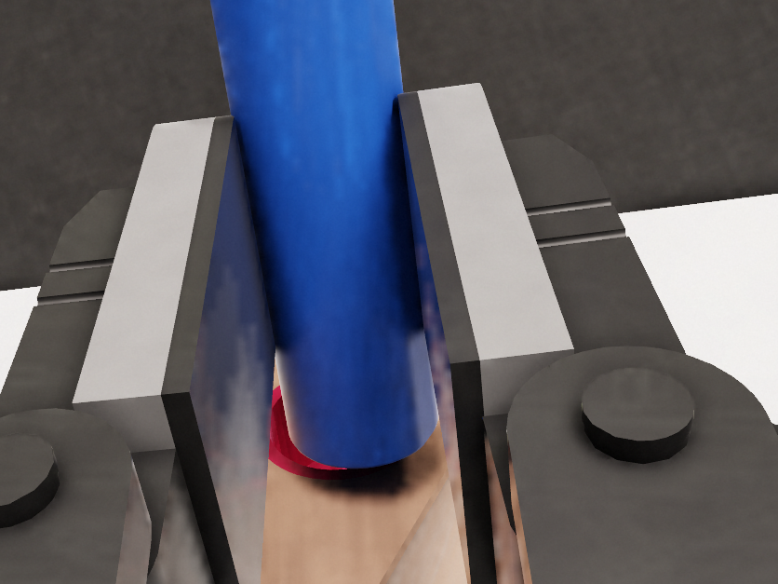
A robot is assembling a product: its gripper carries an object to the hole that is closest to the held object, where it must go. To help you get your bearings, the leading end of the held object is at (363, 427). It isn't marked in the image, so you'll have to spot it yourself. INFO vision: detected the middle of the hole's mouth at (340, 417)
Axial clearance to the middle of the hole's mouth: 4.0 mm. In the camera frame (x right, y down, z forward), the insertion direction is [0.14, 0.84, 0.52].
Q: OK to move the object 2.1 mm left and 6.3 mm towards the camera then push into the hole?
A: Not yet. That move goes the wrong way. Swing the object's rear end 6° towards the camera, pivoting on its leading end. Shift the object 2.1 mm left and 6.3 mm away from the camera. Then push it straight in.
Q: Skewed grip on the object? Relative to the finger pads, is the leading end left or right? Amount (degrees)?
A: 0°
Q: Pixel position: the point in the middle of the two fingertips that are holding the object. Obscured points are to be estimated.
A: (333, 245)
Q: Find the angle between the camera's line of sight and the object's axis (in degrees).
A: 54
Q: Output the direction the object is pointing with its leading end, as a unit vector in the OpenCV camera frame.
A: [0.14, 0.89, 0.43]
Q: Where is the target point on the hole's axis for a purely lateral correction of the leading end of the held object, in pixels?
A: (336, 387)
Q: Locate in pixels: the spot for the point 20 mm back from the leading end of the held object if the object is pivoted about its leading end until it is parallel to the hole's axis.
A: (338, 252)
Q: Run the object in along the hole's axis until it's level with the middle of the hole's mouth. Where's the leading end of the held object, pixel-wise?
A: (368, 457)
